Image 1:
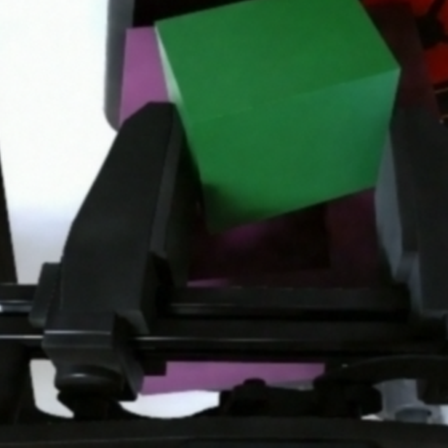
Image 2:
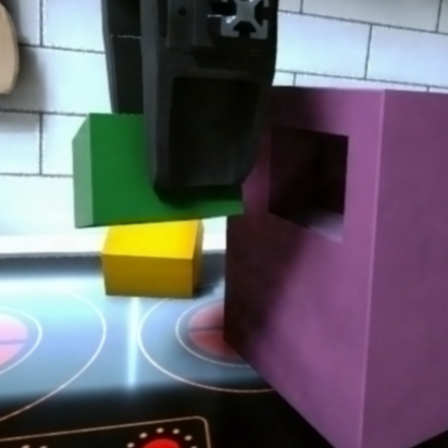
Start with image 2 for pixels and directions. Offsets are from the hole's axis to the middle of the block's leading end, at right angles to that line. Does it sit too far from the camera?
Yes.

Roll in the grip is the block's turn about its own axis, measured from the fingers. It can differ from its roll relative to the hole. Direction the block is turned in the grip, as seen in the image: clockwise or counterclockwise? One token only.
counterclockwise

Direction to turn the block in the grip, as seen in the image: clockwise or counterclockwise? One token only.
clockwise

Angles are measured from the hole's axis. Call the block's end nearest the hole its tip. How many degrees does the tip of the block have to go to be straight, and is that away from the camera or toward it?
3.7°, away from the camera

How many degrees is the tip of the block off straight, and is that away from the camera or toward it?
3.7°, toward the camera

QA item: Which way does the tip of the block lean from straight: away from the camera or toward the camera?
The tip leans 3.7° toward the camera.

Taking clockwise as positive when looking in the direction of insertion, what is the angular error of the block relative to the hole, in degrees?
-15.3°

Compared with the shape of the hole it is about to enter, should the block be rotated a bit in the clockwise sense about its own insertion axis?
Yes

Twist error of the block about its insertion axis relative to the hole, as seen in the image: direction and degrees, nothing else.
counterclockwise 15.3°

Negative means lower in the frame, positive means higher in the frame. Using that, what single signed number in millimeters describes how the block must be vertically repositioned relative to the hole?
-2.9 mm

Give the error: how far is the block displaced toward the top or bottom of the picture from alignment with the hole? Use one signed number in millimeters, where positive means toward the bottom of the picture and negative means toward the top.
-2.9 mm

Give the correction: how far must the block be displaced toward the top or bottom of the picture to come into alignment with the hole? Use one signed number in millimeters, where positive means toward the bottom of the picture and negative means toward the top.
+2.9 mm
